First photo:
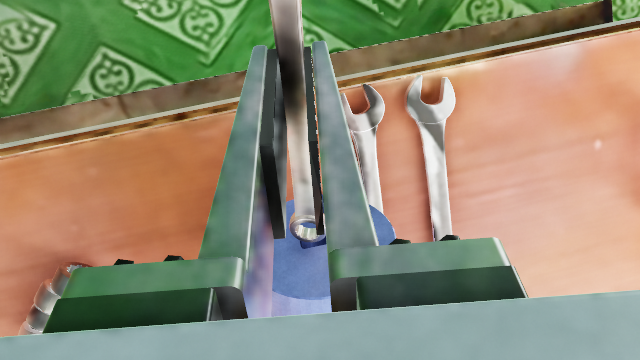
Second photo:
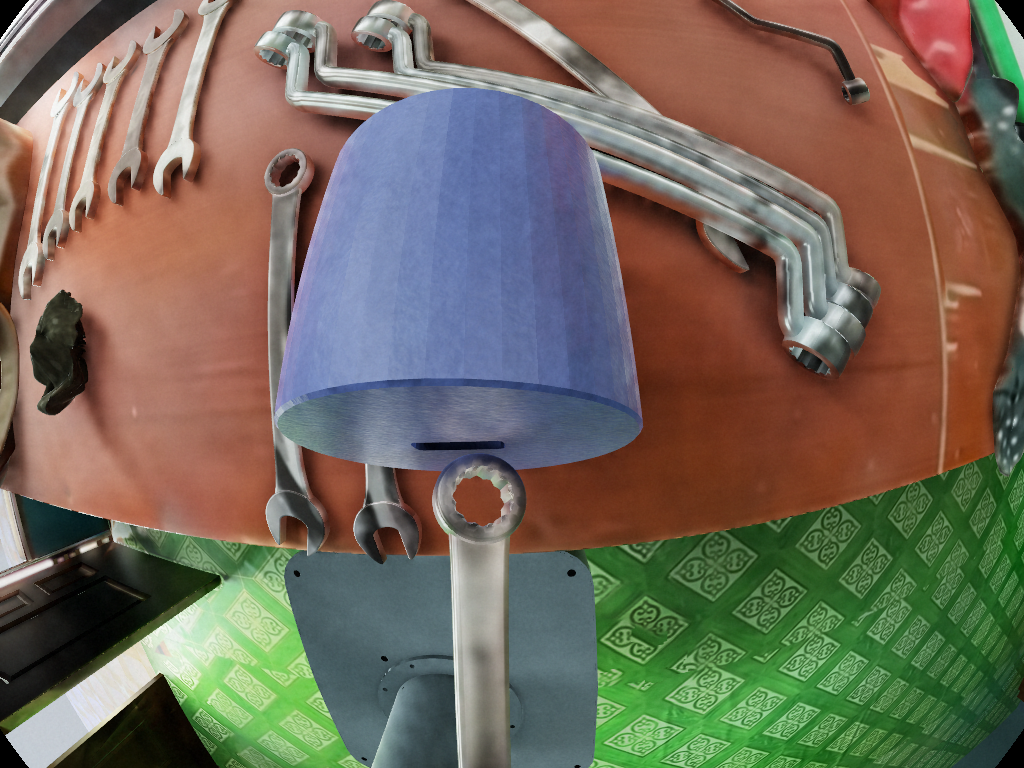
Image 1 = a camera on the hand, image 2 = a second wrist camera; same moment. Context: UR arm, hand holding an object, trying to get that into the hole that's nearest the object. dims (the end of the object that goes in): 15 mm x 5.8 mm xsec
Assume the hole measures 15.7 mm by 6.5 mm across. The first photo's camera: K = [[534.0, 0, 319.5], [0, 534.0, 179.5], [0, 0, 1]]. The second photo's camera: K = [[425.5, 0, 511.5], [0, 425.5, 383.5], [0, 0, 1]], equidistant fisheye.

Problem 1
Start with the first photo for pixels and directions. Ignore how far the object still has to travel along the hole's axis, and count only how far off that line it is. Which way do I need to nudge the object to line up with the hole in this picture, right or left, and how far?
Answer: Right, 4 mm
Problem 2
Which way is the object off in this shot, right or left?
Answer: It's off to the left.
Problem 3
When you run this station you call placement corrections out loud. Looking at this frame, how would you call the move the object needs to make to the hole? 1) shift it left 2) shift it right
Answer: 2
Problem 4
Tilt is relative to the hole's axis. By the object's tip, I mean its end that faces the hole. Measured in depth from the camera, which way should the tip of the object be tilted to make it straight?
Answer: Toward the camera
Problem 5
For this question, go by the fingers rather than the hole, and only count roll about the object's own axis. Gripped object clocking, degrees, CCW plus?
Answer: -9°
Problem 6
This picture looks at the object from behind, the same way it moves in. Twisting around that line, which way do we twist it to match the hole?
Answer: Counterclockwise.
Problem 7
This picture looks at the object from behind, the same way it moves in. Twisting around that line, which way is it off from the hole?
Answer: Clockwise.
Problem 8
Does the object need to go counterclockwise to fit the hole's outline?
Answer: Yes
